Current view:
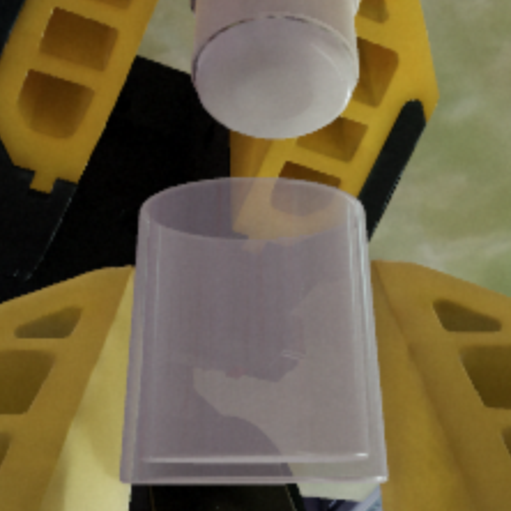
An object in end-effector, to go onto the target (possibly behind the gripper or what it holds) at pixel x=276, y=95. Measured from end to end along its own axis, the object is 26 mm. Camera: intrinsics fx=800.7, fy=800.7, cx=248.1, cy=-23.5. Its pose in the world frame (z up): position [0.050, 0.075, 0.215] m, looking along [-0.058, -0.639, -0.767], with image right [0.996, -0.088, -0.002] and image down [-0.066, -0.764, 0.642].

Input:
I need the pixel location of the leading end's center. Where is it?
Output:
(252, 211)
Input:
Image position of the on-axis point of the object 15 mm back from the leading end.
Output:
(252, 356)
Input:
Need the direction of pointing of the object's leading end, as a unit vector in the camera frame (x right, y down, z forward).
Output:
[0.00, -0.84, 0.54]
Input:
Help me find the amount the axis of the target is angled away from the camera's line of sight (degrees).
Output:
48 degrees
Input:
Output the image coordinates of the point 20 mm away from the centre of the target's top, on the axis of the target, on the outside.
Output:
(280, 232)
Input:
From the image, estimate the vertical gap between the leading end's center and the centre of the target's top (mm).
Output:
16.9 mm
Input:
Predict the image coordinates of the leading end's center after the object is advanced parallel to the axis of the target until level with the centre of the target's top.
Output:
(251, 99)
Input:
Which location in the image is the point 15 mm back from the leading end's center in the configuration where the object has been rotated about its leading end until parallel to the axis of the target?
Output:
(252, 342)
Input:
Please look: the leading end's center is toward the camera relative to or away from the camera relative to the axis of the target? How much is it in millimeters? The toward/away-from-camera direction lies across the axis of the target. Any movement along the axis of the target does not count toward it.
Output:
Away, 0.6 mm
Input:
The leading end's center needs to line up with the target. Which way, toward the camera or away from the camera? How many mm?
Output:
Toward, 0.6 mm
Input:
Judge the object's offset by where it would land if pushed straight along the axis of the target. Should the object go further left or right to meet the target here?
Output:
right
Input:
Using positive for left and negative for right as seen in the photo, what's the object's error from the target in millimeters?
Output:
+3.2 mm
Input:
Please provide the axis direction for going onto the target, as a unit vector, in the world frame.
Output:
[0.00, 0.00, -1.00]
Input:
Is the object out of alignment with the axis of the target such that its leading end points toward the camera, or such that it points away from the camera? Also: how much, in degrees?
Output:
Toward, 18 degrees
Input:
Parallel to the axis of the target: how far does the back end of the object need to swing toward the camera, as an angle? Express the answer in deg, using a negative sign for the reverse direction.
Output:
+18
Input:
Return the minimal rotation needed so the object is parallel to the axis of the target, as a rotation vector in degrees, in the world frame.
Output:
[-18, 1, 0]
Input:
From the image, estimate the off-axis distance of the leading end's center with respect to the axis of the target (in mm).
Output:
3.2 mm
